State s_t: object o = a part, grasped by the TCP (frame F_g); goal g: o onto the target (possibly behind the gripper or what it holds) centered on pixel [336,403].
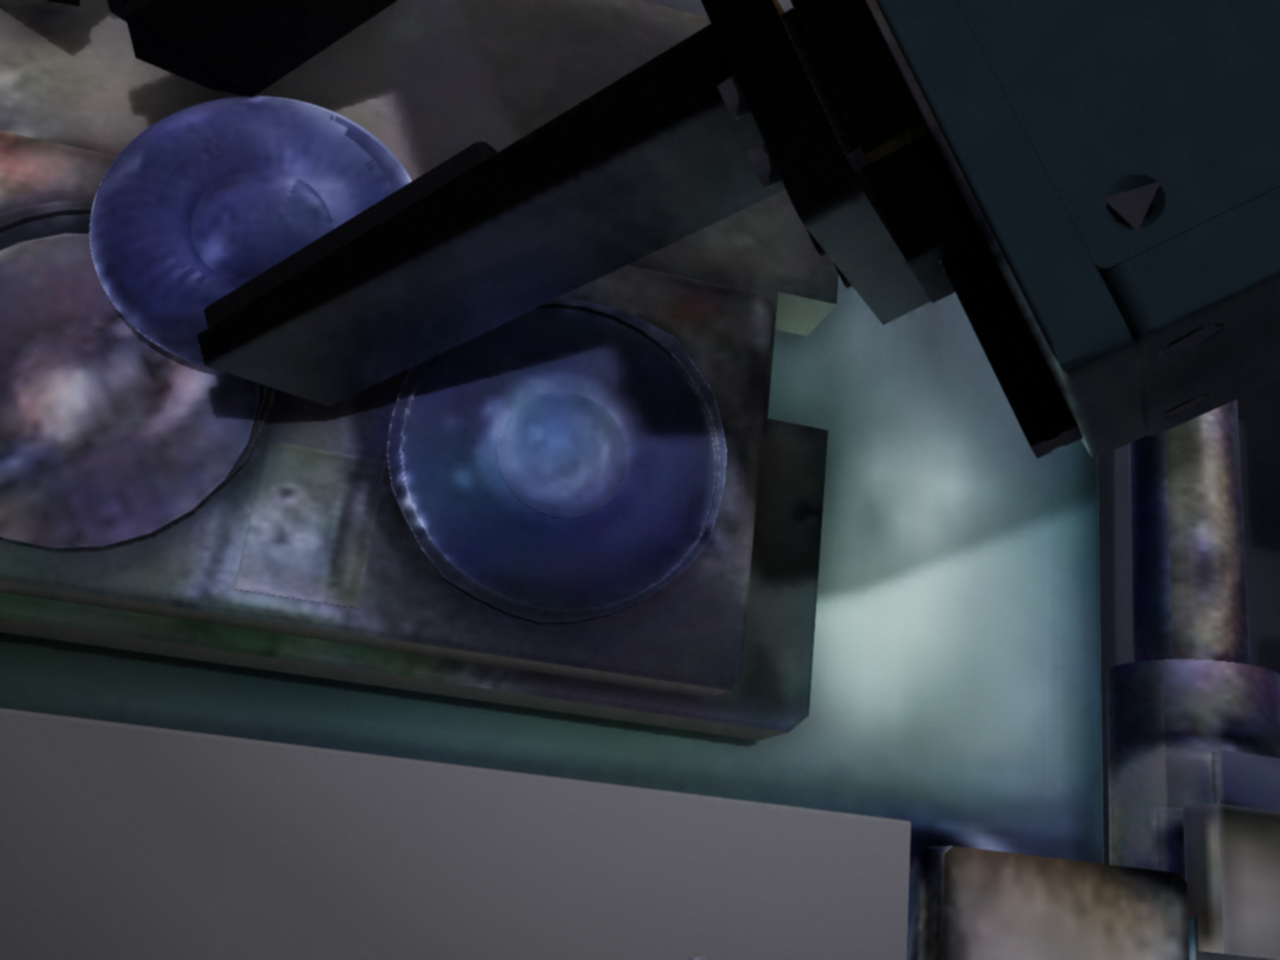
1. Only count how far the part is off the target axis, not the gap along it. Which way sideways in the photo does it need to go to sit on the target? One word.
right

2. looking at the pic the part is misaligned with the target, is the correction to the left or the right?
to the right

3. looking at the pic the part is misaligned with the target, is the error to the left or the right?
to the left

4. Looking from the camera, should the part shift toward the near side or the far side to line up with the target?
Near side

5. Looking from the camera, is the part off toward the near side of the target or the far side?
Far side

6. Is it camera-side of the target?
No.

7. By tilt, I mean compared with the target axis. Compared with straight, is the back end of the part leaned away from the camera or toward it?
Away from the camera

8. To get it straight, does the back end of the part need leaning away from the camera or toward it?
Toward the camera

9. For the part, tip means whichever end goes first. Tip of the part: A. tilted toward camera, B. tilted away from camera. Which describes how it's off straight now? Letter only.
A
